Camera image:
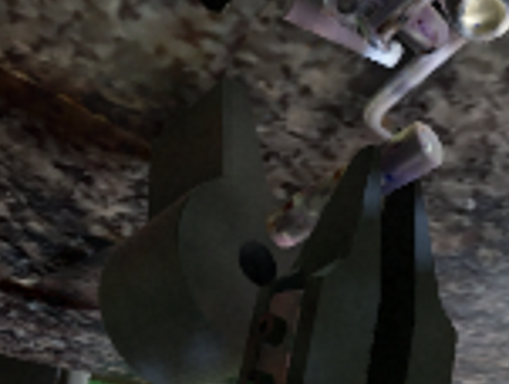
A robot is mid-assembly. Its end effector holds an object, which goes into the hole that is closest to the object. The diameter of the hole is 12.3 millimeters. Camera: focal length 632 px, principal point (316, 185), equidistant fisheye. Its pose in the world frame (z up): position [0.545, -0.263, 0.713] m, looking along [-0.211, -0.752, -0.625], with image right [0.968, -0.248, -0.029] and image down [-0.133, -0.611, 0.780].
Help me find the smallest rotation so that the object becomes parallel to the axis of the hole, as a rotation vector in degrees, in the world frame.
[0, 0, 1]
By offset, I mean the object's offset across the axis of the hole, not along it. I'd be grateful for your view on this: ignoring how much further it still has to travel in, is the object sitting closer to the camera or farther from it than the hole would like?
farther
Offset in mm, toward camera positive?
-3.4 mm
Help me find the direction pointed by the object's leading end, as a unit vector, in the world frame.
[-0.87, -0.50, 0.01]
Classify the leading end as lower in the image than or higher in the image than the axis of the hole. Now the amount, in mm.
Higher, 4.8 mm
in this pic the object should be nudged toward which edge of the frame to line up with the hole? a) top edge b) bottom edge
b
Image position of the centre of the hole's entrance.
(257, 263)
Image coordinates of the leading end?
(278, 229)
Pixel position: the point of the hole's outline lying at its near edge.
(242, 271)
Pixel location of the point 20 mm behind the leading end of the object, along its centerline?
(340, 193)
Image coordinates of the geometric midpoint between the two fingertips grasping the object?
(392, 151)
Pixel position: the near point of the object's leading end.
(266, 235)
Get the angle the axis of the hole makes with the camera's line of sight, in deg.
47 deg
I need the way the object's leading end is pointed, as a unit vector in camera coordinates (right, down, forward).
[-0.72, 0.43, 0.55]
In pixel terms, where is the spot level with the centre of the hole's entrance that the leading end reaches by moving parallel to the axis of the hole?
(256, 241)
